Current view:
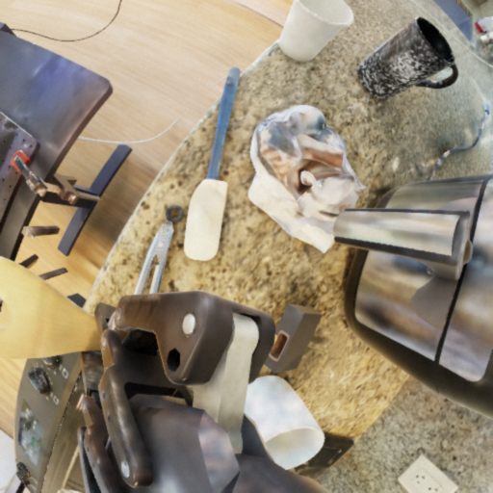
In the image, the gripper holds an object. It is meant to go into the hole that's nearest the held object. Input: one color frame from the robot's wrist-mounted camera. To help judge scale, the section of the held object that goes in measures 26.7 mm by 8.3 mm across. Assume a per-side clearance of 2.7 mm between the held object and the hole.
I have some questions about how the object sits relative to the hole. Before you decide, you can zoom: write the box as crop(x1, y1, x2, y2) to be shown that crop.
crop(220, 270, 320, 370)
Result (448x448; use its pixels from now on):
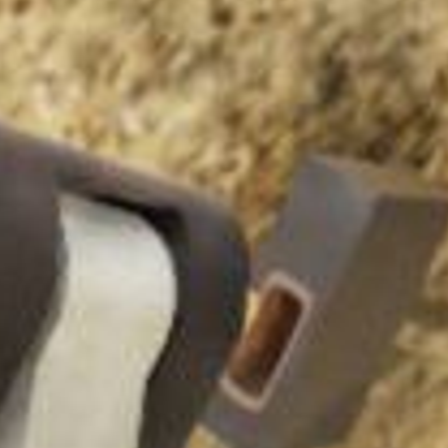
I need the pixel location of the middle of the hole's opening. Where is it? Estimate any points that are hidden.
[265, 342]
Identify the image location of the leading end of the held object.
[233, 332]
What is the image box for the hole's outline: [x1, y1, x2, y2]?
[224, 279, 307, 403]
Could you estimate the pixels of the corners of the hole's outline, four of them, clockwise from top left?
[270, 279], [307, 303], [259, 403], [224, 378]
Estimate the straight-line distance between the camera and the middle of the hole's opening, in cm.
30.3 cm
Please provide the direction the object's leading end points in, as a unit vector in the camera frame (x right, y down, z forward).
[0.61, 0.30, 0.73]
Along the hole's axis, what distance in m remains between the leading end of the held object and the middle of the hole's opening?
0.017 m
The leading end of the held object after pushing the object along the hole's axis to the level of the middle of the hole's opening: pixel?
[272, 329]
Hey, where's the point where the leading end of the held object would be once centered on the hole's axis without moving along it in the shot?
[225, 345]
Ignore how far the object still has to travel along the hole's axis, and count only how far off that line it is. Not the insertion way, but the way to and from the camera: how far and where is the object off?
3 mm too close to the camera
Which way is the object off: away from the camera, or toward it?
toward
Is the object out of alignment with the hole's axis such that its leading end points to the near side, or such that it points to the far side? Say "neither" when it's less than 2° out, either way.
far side
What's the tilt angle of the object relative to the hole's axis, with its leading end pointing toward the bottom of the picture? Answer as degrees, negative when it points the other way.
0.7
